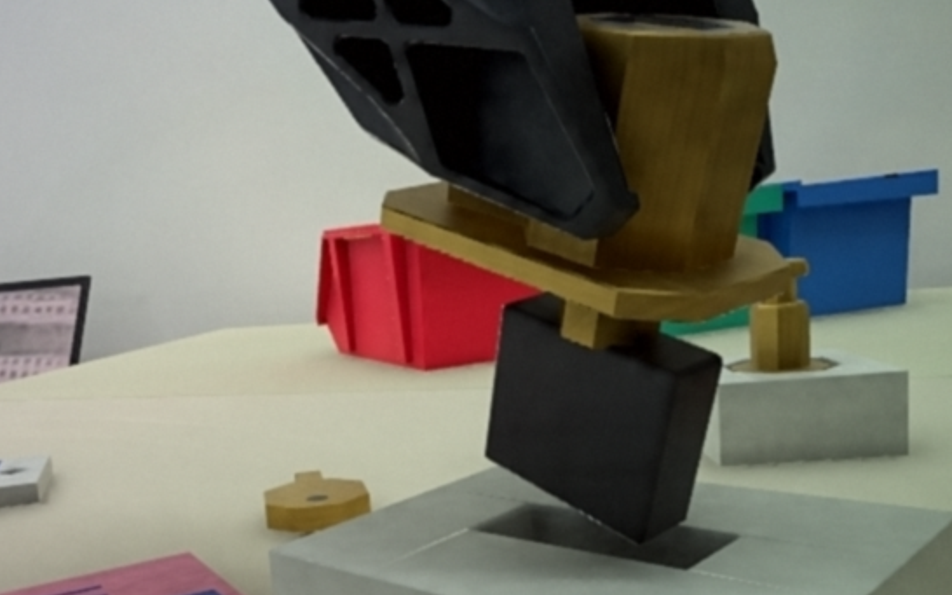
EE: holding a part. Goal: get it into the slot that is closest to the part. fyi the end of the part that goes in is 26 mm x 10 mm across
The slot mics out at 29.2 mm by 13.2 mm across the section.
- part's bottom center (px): (578, 490)
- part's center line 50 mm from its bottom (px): (648, 92)
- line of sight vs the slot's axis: 72 deg
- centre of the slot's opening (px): (597, 531)
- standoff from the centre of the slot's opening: 5 mm
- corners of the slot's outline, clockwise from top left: (470, 528), (529, 503), (739, 535), (685, 568)

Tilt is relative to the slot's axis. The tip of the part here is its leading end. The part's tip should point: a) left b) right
b

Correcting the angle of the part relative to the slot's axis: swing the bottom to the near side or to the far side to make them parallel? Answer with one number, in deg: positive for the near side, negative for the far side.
16

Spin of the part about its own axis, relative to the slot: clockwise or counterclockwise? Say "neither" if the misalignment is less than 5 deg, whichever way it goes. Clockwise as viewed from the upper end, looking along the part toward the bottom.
clockwise

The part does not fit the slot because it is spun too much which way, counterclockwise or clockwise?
clockwise
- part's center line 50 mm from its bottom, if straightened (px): (557, 93)

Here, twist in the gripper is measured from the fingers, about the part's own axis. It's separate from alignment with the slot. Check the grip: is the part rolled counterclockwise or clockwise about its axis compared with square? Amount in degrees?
clockwise, 1 deg
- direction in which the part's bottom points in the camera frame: [-0.02, 0.89, 0.45]

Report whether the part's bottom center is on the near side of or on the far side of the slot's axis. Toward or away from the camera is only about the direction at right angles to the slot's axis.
far side
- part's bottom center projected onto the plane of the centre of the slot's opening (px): (580, 528)
